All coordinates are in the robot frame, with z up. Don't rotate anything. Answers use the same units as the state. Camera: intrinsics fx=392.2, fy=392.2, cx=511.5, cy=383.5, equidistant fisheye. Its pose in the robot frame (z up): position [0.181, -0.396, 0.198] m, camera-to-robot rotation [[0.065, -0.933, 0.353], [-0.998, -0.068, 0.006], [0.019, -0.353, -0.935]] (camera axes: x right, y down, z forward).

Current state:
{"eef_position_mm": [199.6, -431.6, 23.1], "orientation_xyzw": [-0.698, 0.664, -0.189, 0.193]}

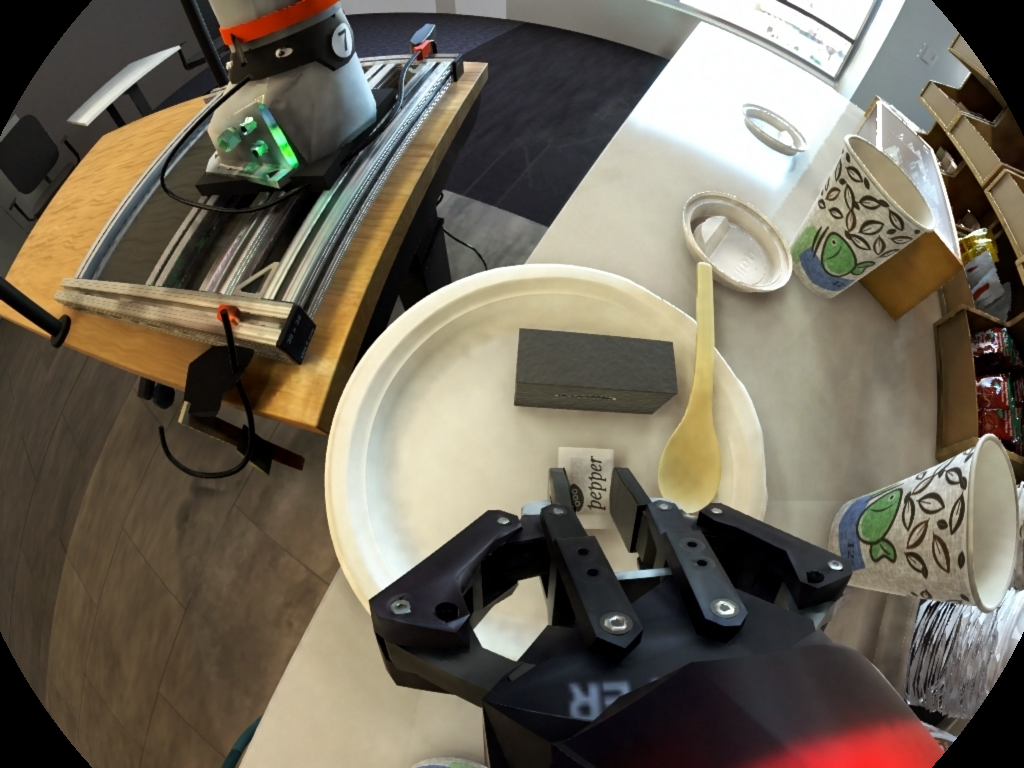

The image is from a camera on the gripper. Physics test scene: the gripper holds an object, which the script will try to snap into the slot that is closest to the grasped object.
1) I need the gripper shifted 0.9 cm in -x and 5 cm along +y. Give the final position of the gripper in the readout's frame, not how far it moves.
[190.6, -381.6, 23.1]
